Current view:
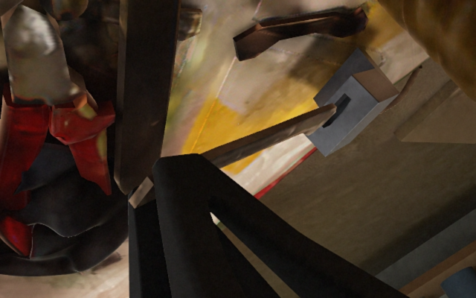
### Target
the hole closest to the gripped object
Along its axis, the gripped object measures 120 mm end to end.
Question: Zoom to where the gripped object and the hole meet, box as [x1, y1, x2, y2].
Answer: [250, 20, 390, 160]
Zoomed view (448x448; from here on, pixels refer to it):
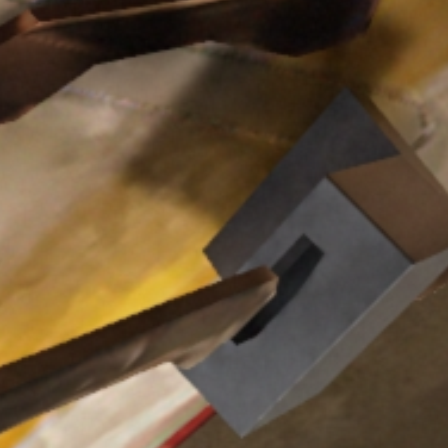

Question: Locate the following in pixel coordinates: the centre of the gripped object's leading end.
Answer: (252, 305)

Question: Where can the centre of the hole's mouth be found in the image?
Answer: (272, 293)

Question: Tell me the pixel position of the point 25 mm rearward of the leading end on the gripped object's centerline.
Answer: (173, 339)

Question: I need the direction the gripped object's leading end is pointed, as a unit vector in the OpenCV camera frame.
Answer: [0.53, -0.22, 0.82]

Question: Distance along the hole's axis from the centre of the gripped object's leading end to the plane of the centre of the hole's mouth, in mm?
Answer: 14.2 mm

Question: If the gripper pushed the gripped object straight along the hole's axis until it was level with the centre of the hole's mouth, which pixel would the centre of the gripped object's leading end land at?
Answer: (291, 289)

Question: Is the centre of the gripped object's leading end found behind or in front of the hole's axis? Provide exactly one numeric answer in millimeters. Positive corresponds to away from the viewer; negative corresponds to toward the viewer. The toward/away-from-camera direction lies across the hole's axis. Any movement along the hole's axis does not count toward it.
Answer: -2.8

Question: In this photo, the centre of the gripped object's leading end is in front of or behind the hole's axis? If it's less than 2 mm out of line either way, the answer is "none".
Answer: in front

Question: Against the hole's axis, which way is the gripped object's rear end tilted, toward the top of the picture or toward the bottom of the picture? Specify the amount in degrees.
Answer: 0 deg

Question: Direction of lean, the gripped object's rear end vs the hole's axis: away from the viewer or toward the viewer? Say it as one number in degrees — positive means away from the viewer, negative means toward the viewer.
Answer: 0
